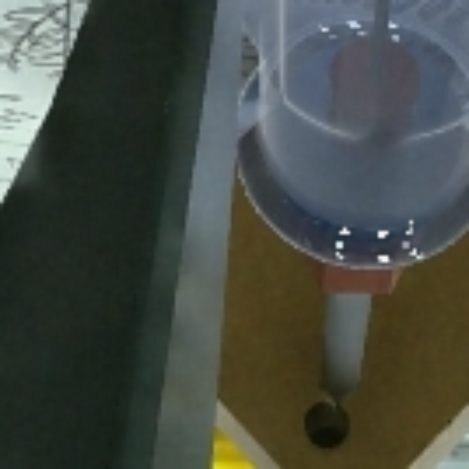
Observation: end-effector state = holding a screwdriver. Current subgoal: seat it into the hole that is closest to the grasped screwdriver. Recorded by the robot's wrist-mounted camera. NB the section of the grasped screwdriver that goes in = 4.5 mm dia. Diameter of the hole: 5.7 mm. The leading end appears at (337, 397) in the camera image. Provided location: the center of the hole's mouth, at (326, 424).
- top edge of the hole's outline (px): (326, 400)
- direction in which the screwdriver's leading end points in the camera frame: [0.01, 0.54, 0.84]
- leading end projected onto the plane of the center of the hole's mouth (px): (337, 407)
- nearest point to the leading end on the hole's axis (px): (326, 414)
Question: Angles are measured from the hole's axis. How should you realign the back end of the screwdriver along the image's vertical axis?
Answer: Tilt it down
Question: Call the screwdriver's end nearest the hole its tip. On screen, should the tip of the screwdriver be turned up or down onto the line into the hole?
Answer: up
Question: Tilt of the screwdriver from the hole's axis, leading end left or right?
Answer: left
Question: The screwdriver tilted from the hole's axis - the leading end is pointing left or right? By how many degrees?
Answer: 2 degrees left
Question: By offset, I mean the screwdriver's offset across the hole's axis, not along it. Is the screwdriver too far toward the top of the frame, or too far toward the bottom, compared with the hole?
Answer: Too far toward the top
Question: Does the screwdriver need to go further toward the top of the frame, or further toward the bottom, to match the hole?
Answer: Further toward the bottom
